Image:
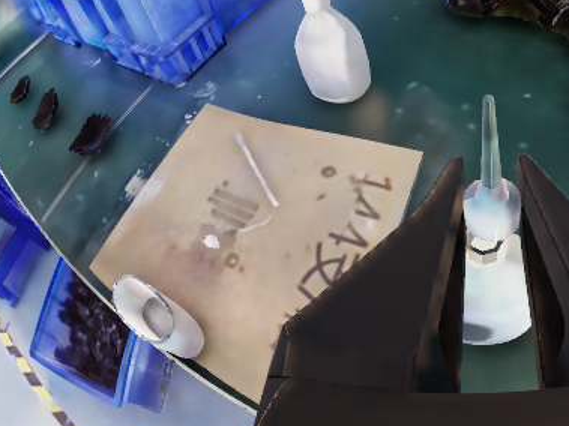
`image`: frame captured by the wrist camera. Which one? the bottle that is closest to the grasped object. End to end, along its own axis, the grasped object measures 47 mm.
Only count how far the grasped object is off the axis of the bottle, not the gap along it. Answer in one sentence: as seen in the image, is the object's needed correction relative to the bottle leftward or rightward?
Its needed correction is leftward.

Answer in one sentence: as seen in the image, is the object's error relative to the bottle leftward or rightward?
Its error is rightward.

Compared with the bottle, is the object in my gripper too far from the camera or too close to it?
It's too far from the camera.

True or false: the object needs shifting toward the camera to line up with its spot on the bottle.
True

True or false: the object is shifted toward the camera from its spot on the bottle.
False

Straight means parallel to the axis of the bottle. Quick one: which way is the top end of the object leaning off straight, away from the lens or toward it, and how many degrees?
Away from the lens, 2°
